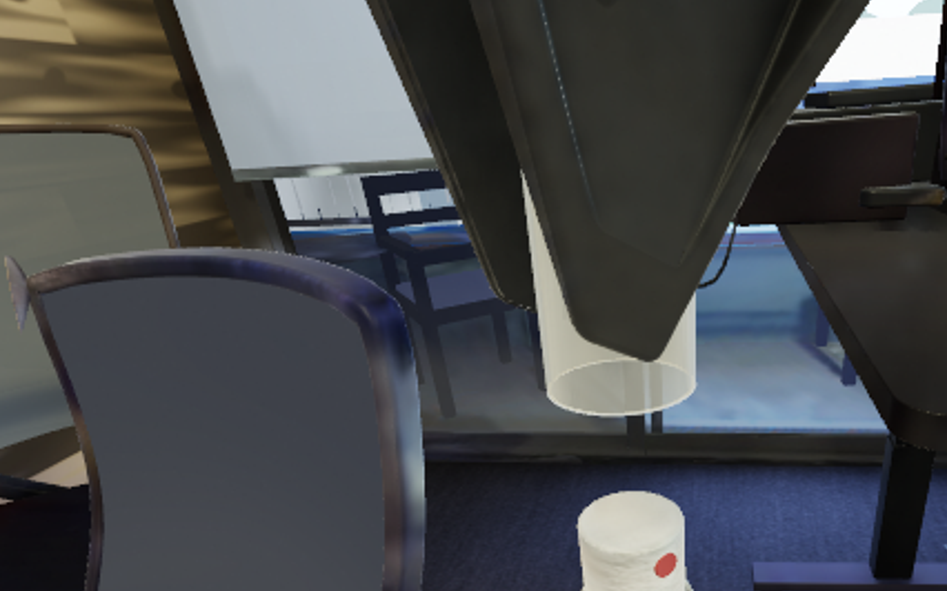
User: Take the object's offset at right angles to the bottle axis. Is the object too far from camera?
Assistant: Yes
